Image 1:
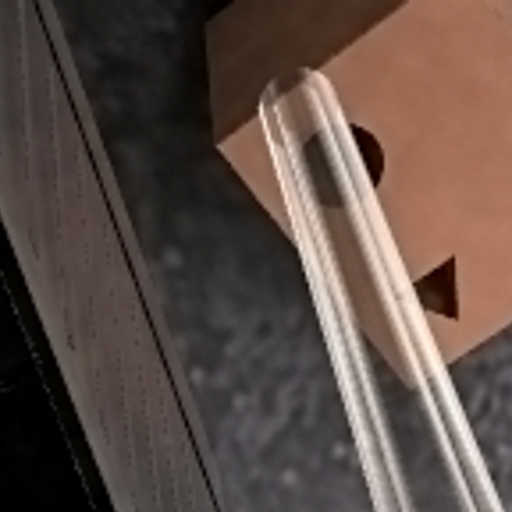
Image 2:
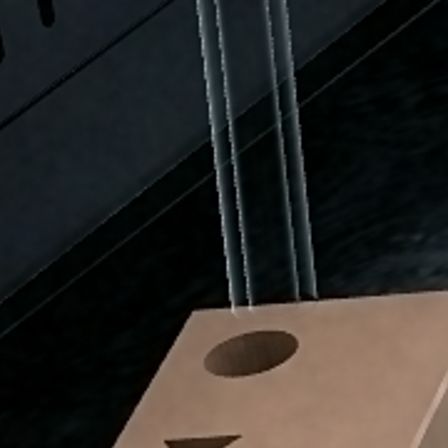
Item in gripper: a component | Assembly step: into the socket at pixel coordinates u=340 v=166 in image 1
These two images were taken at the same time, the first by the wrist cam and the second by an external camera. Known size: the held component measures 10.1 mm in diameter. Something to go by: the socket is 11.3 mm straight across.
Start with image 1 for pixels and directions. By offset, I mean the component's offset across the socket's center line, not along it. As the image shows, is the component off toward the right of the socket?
No

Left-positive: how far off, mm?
4.1 mm

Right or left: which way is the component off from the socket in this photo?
It's off to the left.

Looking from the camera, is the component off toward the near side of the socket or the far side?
Near side

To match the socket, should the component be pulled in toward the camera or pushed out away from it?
Pushed out

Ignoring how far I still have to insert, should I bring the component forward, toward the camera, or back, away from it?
I should bring it back.

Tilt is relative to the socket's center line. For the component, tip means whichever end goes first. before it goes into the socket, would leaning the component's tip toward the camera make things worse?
no

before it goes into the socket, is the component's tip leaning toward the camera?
no

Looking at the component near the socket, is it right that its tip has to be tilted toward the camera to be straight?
Yes

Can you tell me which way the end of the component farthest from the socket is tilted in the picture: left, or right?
Right

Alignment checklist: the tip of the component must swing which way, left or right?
right

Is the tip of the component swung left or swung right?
It's swung left.
